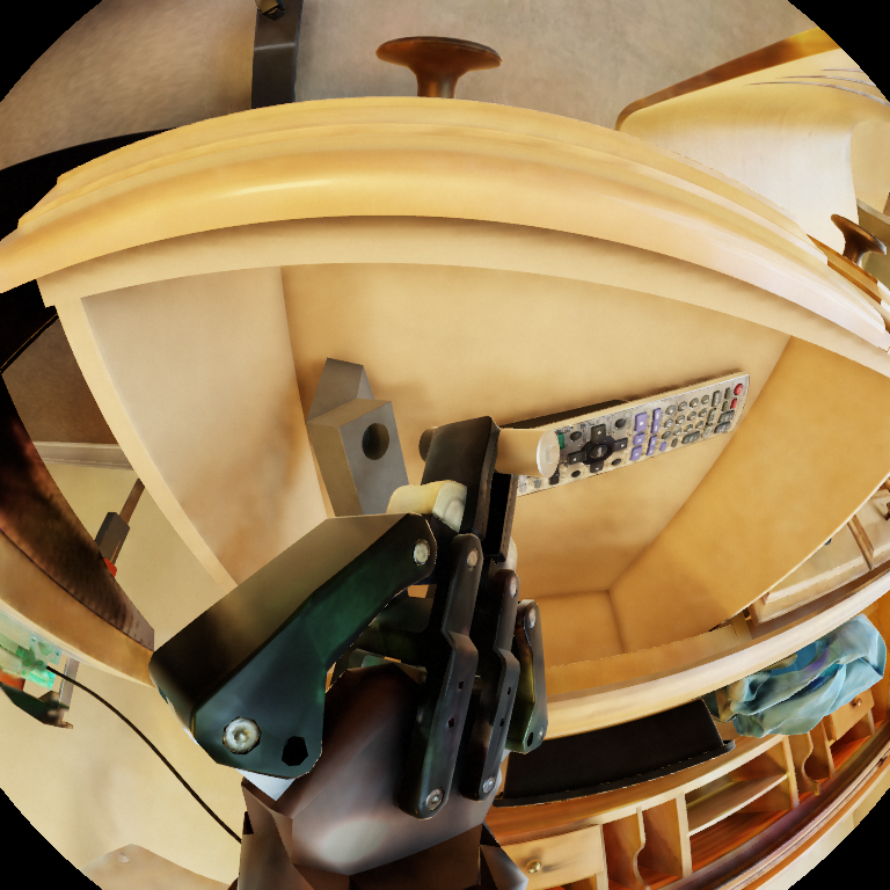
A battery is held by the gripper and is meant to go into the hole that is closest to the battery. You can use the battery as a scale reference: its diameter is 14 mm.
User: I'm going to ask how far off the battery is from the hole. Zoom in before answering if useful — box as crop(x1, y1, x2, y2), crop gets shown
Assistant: crop(270, 300, 540, 570)
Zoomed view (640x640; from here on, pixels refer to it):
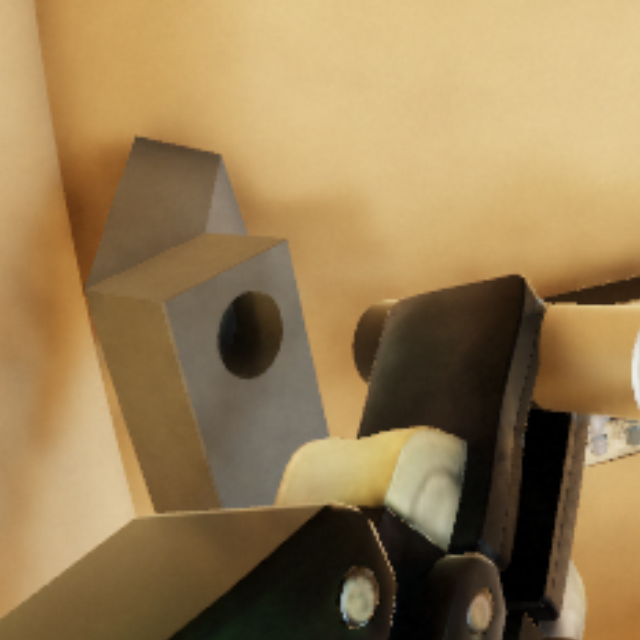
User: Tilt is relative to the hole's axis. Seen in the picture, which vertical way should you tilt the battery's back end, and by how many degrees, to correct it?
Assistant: Down, 3.7°
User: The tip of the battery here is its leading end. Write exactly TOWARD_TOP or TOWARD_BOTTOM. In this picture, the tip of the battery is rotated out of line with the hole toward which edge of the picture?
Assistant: TOWARD_BOTTOM
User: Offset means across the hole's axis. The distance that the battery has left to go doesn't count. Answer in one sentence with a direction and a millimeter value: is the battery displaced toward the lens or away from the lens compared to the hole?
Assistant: It is displaced 3 mm away from the lens.
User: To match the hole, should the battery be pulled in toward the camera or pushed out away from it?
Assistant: Pulled in
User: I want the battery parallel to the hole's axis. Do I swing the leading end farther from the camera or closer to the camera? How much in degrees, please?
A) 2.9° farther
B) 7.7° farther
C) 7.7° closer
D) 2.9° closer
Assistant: C
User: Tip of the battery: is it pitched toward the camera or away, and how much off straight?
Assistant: Away, 7.7°
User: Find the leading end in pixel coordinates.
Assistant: [384, 345]
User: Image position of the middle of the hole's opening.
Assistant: [251, 334]
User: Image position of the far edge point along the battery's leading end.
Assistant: [415, 350]
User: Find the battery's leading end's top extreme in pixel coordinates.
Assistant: [390, 300]
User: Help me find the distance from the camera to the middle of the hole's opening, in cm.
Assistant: 15.7 cm
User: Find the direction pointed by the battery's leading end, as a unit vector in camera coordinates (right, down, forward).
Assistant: [-0.73, -0.05, 0.68]
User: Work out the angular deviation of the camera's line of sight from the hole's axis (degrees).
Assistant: 44.2
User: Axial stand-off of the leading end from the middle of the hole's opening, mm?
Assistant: 26 mm
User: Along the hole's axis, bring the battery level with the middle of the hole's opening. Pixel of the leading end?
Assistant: [266, 326]
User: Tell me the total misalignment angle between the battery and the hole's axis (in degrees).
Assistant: 8.6
